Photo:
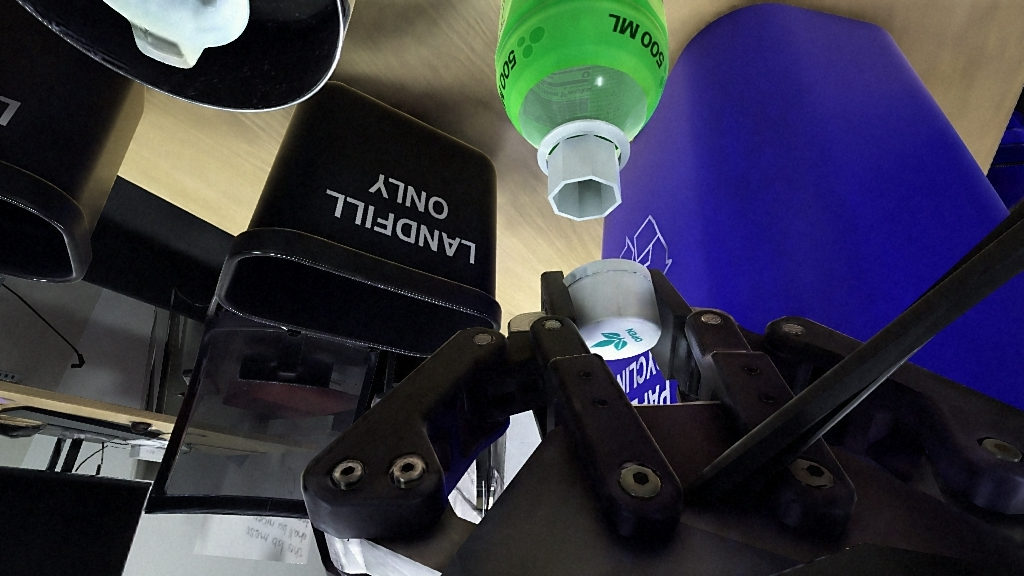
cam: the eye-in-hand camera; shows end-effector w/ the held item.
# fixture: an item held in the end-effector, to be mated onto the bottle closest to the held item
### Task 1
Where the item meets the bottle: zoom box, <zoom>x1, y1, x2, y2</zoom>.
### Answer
<zoom>460, 110, 750, 400</zoom>
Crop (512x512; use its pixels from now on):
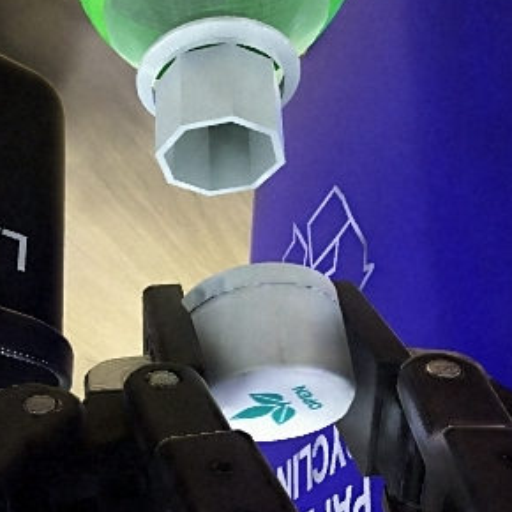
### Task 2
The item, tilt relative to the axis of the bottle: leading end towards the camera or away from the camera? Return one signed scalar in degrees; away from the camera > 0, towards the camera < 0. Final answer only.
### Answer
+5
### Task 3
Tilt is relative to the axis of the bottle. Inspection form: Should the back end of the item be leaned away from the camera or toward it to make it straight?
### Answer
The back end should be leaned 5° away from the camera.
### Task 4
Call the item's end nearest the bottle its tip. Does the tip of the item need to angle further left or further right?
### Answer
Further right
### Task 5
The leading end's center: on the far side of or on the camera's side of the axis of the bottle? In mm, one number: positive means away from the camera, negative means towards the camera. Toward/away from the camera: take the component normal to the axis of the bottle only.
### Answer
+13
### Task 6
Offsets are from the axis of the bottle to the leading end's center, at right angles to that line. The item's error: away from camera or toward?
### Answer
Away from the camera.
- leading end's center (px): [255, 307]
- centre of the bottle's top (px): [220, 158]
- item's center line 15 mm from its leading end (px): [266, 378]
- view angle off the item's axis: 58°
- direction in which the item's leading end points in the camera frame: [-0.03, -0.84, 0.54]
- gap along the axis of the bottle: 25 mm
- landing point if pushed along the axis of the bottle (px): [249, 194]
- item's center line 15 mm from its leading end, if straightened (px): [259, 382]
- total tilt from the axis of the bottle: 7°
